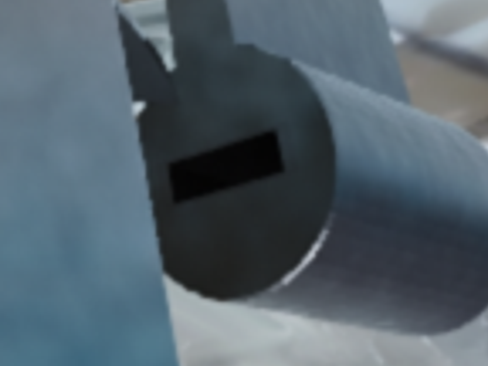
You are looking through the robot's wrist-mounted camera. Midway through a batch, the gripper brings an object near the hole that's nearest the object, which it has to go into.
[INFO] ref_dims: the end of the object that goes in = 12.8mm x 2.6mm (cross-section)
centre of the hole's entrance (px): (223, 167)
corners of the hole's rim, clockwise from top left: (167, 164), (275, 129), (284, 171), (173, 204)
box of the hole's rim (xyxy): [167, 129, 284, 204]
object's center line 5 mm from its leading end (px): (149, 87)
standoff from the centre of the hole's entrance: 17.9 mm
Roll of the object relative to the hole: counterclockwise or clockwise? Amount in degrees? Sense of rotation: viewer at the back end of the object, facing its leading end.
17° counterclockwise
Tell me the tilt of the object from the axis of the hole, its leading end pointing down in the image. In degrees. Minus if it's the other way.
9
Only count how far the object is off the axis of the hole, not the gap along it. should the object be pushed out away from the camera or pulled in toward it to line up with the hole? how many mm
pushed out away from the camera, 6.0 mm
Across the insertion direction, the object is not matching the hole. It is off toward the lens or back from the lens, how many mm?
Toward the lens, 6.0 mm.
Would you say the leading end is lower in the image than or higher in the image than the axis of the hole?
higher
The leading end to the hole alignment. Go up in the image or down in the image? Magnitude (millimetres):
5.0 mm down
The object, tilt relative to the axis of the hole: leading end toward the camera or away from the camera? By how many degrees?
7° toward
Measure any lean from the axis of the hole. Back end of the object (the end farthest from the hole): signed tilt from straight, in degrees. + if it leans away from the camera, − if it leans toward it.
7°
